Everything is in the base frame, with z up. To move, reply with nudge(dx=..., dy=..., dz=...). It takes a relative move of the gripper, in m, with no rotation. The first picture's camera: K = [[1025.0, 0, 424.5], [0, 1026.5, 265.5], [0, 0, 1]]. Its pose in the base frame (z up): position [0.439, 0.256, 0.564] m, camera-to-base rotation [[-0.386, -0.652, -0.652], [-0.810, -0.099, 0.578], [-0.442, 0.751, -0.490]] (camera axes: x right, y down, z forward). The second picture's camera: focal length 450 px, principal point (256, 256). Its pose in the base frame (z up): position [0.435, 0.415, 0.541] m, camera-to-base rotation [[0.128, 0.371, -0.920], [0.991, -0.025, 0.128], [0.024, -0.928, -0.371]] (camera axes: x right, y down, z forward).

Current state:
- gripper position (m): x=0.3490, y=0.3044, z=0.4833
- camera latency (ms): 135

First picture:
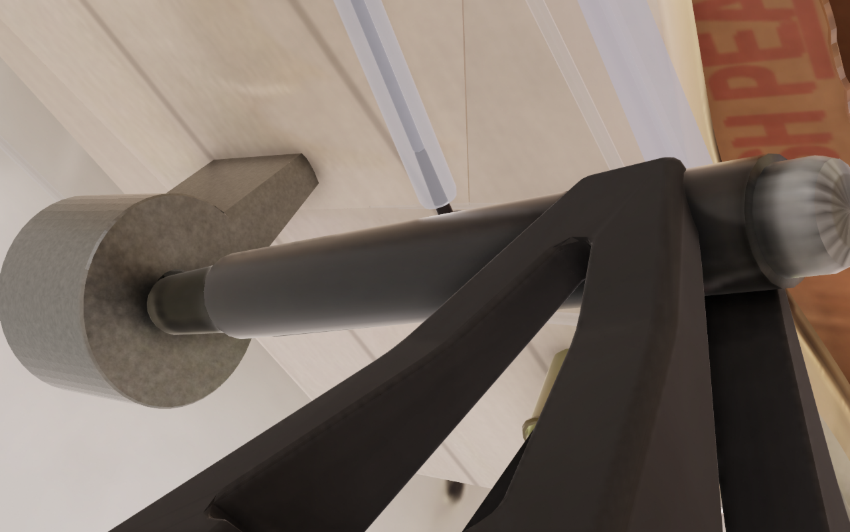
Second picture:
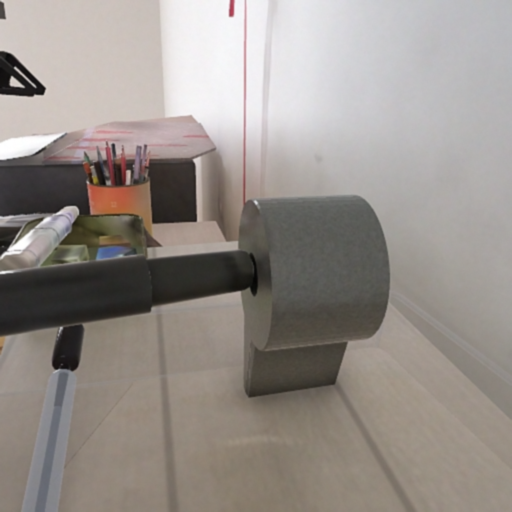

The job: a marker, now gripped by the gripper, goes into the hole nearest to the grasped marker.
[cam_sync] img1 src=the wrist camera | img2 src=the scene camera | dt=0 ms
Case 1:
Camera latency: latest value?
135 ms
